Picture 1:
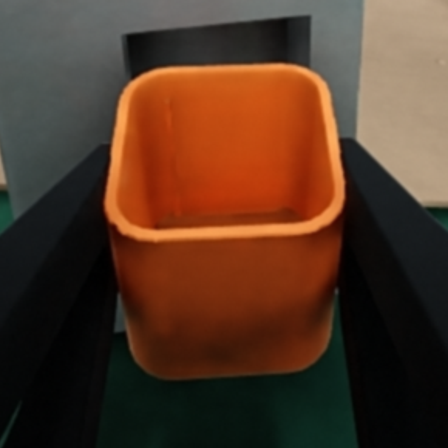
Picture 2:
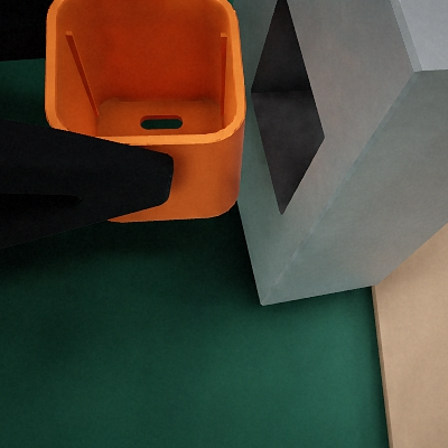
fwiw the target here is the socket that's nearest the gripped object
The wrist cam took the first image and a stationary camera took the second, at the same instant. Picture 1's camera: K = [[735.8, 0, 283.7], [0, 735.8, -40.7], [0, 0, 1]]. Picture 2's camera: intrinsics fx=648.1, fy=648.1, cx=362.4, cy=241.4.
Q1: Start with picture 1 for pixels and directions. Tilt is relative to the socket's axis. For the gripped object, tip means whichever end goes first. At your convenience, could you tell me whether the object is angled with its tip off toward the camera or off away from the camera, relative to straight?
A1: Toward
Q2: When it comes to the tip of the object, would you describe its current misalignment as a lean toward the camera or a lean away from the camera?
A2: Toward
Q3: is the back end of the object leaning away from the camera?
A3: yes
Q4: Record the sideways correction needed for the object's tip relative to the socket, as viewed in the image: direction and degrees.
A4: Left, 8.1°
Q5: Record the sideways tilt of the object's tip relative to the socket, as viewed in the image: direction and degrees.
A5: Right, 8.1°
